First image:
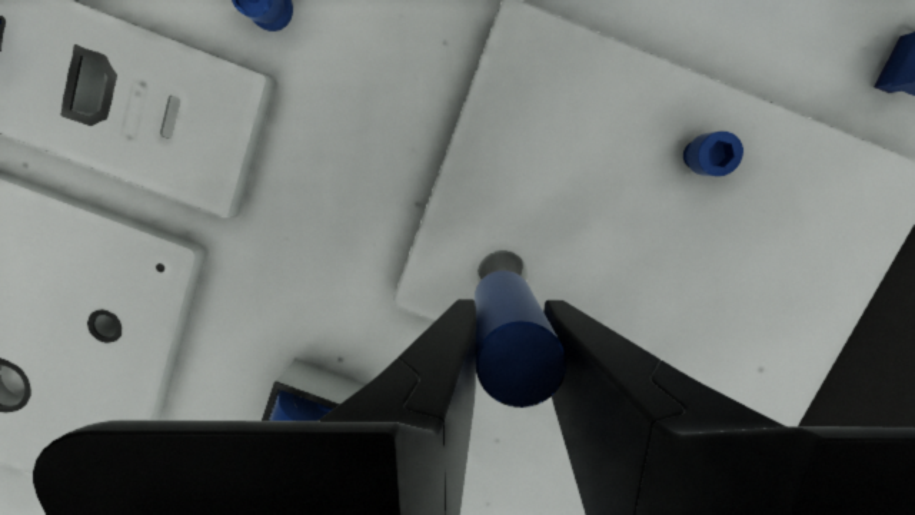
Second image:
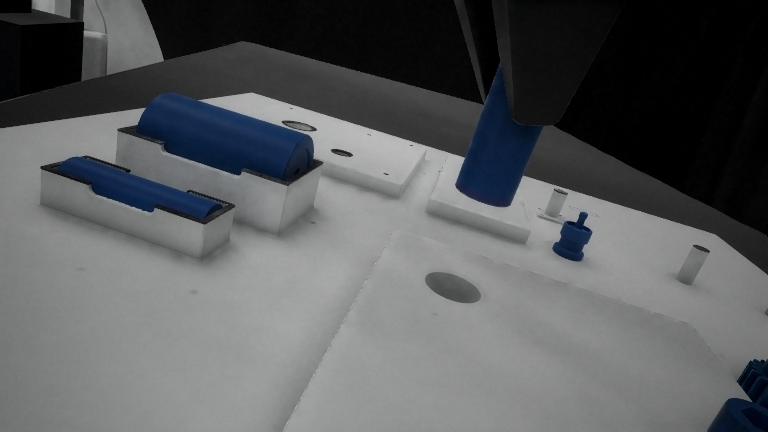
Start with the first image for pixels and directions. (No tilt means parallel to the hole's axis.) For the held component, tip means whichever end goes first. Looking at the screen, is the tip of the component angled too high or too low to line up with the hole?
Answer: Too low

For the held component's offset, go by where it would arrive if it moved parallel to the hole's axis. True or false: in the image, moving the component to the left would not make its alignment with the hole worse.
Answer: False
